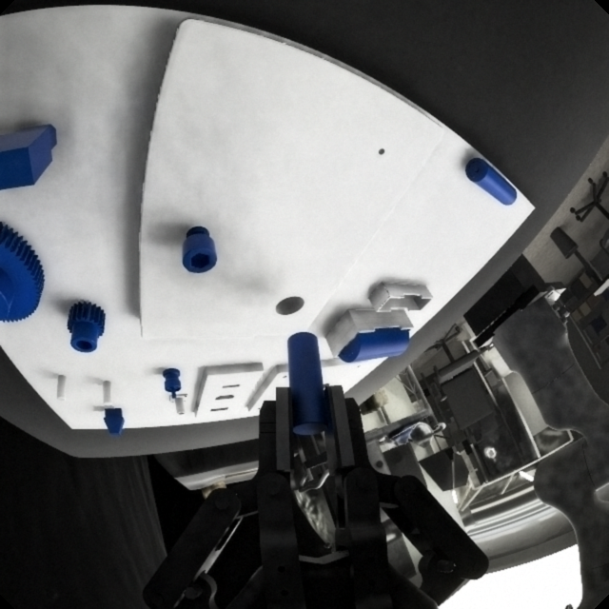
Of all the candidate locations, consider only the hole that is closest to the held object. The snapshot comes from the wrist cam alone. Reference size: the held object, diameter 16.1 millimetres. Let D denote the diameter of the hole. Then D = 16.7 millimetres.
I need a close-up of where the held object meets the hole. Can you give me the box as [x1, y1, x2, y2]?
[220, 260, 400, 440]
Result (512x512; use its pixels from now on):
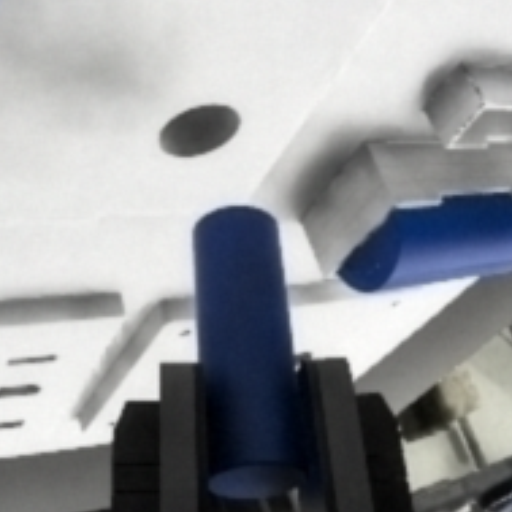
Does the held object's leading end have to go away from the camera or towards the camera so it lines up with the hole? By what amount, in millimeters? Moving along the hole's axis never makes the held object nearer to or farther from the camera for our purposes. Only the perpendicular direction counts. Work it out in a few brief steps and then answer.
Leading end at [235, 231], hole at [199, 132]
Gap along the axis ≈ 23.1 mm
Pushed straight in, it lands at [199, 132]
Its miss has a component of 0.7 px away from the camera
Scale that way ≈ 2.76 px/mm
Offset = 0.7 / 2.76 = 0.3 mm
So: 0.3 mm towards
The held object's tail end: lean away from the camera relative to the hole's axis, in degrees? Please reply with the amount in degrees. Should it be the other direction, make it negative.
-12
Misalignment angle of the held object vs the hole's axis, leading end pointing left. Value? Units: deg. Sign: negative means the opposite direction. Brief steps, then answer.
Leading end at [235, 231]
30 mm back along its center line: [247, 374]
If it were straight, that would be at [289, 378]
The difference has a component of 37.4 px left
At about 6.0 px/mm, that's 37.4 / 6.0 = 6.2 mm
Its tail end leans asin(6.2 / 30) = 12° that way, so its leading end points right
So: -12
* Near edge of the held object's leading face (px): [227, 204]
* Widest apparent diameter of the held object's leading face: 87 px
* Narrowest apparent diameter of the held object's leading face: 53 px
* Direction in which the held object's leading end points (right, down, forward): [-0.07, -0.71, 0.70]
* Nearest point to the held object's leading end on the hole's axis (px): [235, 230]
